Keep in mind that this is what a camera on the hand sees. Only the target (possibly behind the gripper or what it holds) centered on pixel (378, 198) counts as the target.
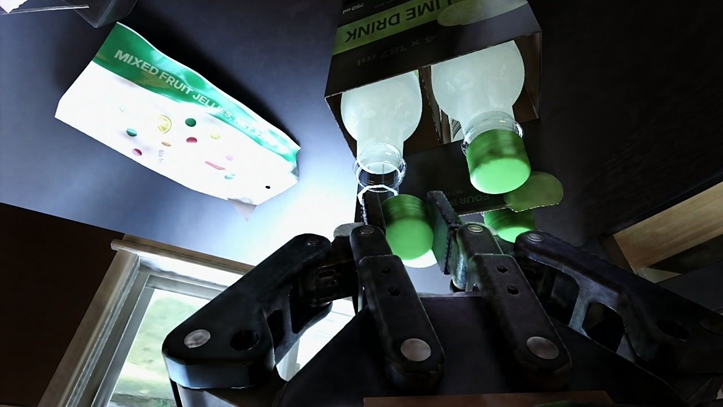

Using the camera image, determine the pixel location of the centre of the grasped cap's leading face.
(401, 216)
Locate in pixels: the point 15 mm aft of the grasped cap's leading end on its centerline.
(406, 236)
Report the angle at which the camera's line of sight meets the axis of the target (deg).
51°
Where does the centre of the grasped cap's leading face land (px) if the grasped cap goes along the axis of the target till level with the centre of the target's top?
(400, 197)
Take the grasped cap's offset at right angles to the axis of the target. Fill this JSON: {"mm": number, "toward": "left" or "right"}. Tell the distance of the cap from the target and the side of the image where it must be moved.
{"mm": 10.8, "toward": "left"}
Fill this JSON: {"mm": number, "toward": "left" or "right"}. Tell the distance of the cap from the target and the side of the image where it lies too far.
{"mm": 10.8, "toward": "right"}
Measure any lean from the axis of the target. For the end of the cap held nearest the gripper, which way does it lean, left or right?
right
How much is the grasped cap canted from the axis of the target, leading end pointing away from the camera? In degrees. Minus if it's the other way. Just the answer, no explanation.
20
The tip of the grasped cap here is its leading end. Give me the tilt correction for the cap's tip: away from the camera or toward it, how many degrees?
Toward the camera, 20°
